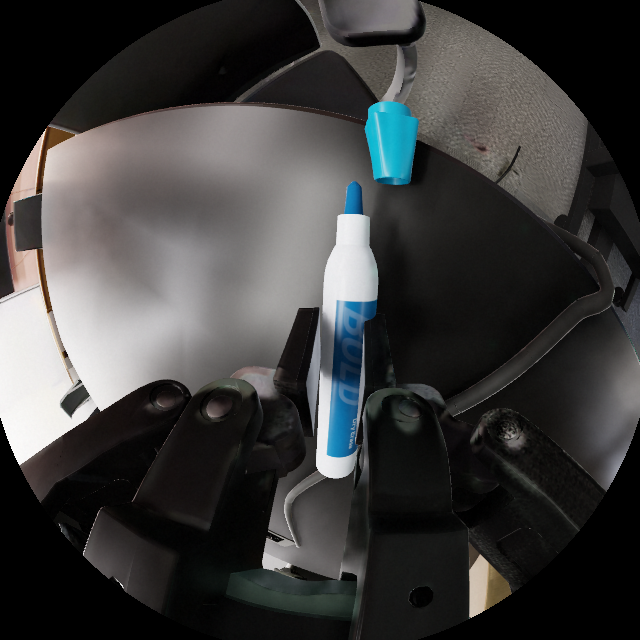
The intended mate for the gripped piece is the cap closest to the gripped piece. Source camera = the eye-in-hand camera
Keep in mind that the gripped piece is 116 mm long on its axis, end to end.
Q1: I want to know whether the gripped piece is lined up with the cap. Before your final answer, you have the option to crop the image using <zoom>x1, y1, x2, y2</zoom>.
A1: <zoom>200, 110, 410, 320</zoom>
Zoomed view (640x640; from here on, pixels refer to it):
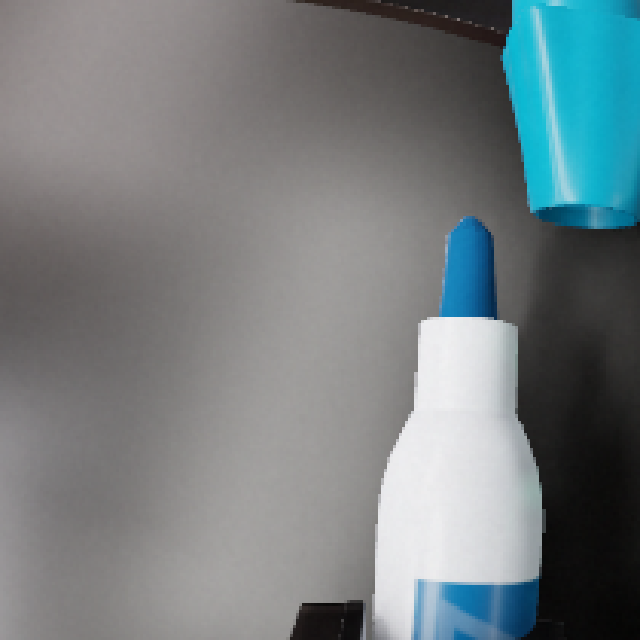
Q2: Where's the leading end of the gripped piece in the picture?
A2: (470, 219)
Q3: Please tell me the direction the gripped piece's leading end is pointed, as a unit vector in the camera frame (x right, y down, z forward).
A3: [0.03, -0.96, -0.26]
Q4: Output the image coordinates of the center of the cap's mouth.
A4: (585, 217)
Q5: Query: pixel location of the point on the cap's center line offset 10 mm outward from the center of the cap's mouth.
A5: (585, 302)
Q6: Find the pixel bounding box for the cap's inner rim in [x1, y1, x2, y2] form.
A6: [537, 205, 634, 227]
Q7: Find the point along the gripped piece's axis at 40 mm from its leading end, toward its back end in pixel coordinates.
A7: (456, 591)
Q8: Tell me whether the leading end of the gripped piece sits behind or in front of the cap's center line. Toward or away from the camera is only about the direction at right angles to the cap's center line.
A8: In front
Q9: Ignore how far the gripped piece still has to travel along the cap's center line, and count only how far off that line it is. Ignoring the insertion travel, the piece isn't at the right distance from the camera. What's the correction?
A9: Move it farther from the camera.
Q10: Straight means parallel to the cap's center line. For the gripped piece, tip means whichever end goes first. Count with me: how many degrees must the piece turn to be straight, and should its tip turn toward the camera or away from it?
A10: 7 degrees, toward the camera.
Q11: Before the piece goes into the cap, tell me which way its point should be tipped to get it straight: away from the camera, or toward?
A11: Toward
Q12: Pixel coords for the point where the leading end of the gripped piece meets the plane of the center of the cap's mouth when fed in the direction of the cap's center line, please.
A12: (470, 201)
